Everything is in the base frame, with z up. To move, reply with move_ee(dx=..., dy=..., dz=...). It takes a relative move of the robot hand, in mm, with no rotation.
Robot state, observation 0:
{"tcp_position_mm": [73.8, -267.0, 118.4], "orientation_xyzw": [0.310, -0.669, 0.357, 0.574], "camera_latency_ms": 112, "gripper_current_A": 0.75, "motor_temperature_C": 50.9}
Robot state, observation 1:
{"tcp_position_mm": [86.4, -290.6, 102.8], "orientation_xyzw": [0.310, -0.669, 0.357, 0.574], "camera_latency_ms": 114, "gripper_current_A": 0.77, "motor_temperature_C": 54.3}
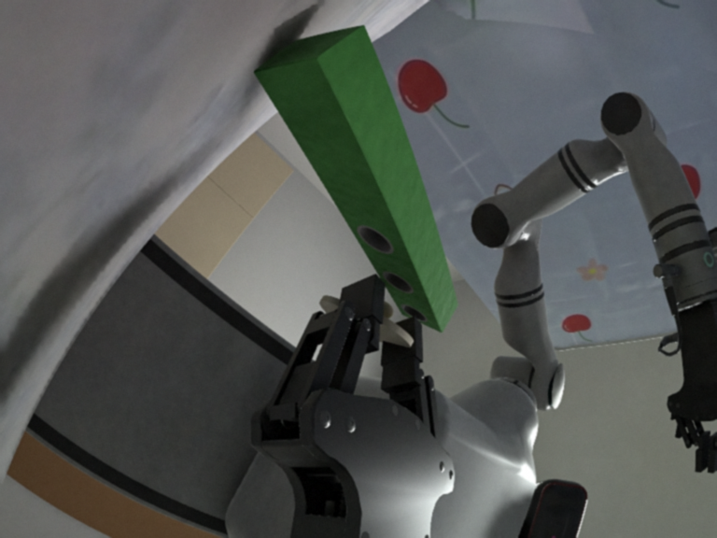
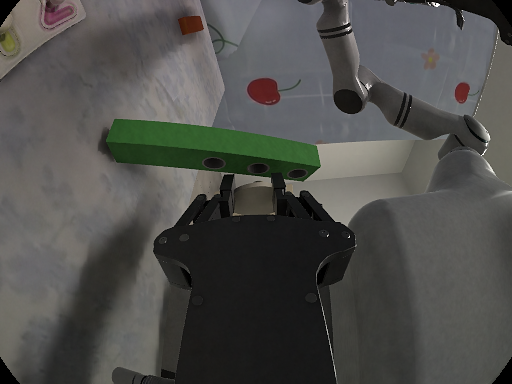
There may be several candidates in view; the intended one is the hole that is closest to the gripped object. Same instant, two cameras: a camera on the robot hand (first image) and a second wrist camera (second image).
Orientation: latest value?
[0.310, -0.669, 0.357, 0.574]
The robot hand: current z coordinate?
102.8 mm
